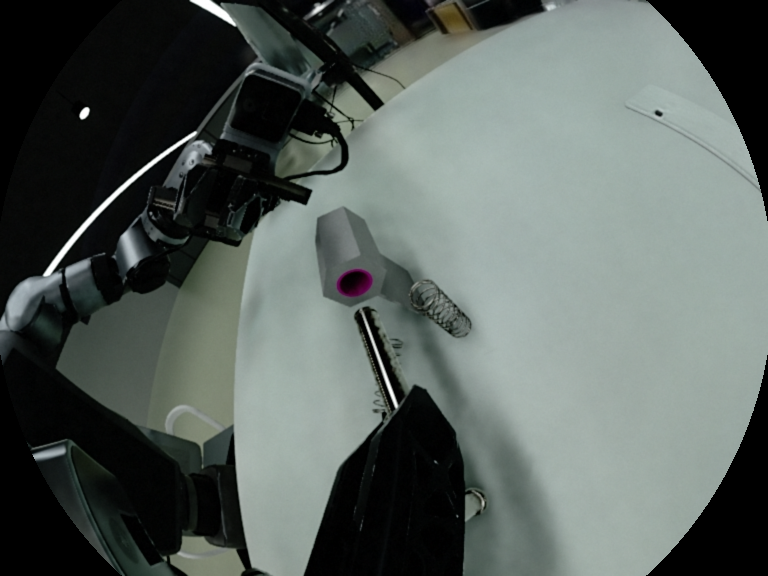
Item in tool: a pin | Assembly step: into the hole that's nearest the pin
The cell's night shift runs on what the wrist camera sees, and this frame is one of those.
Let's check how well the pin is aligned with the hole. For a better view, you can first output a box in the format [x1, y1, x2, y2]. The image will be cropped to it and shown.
[290, 220, 470, 400]
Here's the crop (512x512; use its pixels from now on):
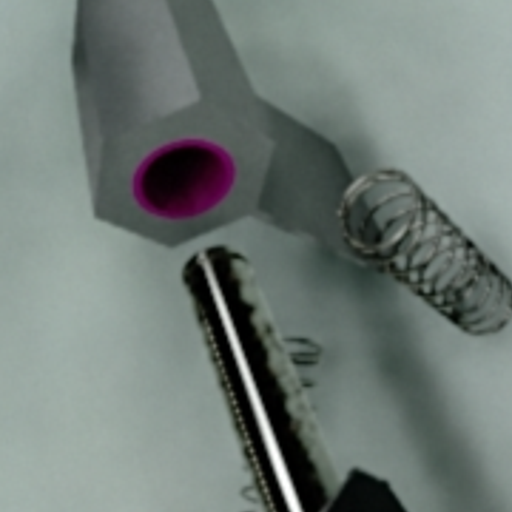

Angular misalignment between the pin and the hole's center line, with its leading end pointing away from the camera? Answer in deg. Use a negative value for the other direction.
2

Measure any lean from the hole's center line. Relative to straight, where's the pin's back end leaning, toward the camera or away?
It's leaning toward the camera.

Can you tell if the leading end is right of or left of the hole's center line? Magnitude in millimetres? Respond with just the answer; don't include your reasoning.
right, 0.5 mm

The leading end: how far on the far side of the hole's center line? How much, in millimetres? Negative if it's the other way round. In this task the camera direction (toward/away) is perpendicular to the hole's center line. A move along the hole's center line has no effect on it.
8.0

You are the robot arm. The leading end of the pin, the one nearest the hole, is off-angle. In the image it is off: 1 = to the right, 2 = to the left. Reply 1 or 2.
2

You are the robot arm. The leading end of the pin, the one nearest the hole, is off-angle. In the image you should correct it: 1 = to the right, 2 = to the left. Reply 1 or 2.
1
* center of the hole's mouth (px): (184, 180)
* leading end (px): (213, 267)
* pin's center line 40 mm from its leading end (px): (288, 462)
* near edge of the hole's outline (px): (174, 148)
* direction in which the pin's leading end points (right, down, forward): [-0.31, -0.63, 0.71]
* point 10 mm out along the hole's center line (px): (195, 219)
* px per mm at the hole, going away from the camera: 4.0
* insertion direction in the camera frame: [-0.27, -0.67, 0.69]
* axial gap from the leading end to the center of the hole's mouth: 14.8 mm
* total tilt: 3°
